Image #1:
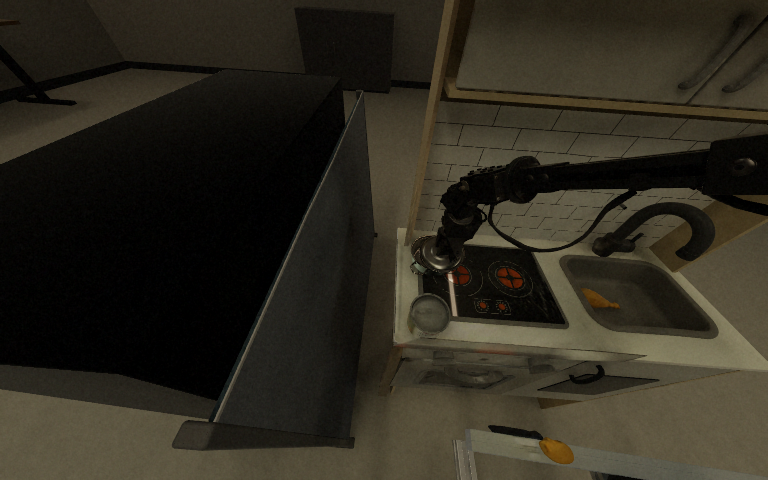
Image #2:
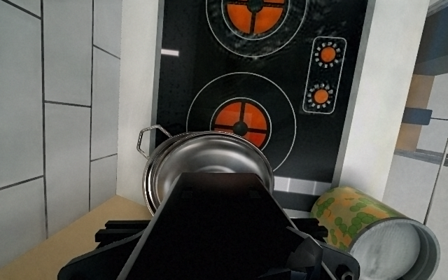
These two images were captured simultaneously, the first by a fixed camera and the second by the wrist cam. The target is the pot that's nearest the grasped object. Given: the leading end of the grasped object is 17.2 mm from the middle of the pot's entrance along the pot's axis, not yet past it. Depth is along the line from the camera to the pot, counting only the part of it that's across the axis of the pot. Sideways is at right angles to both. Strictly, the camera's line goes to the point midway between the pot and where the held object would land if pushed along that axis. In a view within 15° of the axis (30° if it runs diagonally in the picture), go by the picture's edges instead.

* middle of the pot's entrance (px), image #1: [433, 251]
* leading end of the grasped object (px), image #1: [441, 252]
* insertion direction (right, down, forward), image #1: [-0.05, 0.67, 0.74]
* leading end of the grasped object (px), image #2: [214, 188]
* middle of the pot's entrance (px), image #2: [197, 189]
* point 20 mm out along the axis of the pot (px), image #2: [191, 199]
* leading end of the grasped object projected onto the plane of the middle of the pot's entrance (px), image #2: [217, 180]
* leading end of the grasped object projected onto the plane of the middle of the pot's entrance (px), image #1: [439, 257]
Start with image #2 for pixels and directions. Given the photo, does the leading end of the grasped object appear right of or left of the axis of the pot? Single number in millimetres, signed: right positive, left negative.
12
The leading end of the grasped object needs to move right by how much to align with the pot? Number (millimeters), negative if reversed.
-12
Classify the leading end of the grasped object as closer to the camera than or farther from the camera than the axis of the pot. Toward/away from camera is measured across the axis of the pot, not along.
closer
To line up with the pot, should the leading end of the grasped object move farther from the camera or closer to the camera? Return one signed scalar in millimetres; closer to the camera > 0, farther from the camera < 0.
-15
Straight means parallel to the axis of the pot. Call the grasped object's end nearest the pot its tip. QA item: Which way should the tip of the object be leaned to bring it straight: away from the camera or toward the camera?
The tip should be leaned 8.6° away from the camera.
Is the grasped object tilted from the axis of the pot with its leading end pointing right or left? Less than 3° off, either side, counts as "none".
left
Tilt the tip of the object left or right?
Right
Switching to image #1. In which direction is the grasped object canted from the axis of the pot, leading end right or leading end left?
right
